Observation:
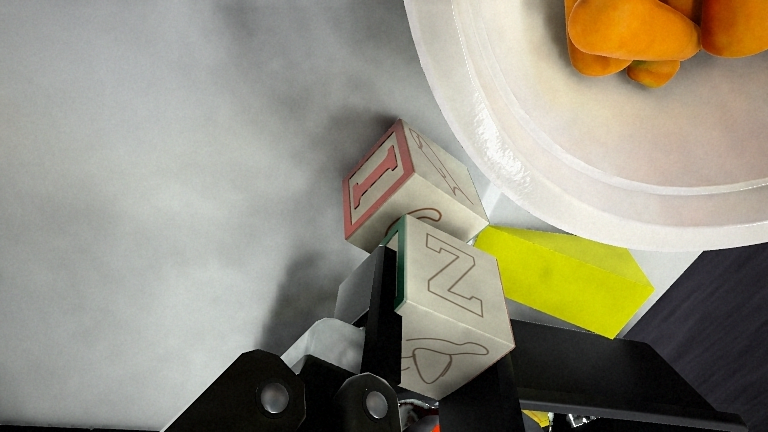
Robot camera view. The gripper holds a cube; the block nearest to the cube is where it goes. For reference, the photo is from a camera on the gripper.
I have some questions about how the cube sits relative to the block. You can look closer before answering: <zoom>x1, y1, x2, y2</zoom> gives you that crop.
<zoom>270, 140, 530, 400</zoom>
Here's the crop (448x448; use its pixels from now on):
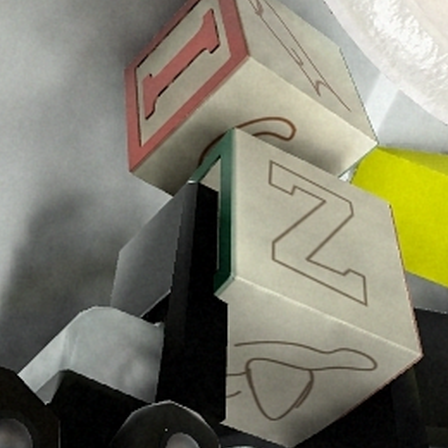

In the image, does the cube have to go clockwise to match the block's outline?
Yes.

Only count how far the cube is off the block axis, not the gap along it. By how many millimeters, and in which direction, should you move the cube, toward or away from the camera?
8.3 mm toward the camera

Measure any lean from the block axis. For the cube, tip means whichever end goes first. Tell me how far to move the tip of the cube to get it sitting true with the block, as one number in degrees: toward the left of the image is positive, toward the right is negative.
7°
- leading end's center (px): (262, 220)
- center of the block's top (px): (255, 159)
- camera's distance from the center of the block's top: 13.4 cm
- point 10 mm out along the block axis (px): (264, 201)
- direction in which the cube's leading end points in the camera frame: [0.04, -0.63, 0.77]
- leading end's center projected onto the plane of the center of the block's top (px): (257, 194)
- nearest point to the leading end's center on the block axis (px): (260, 184)
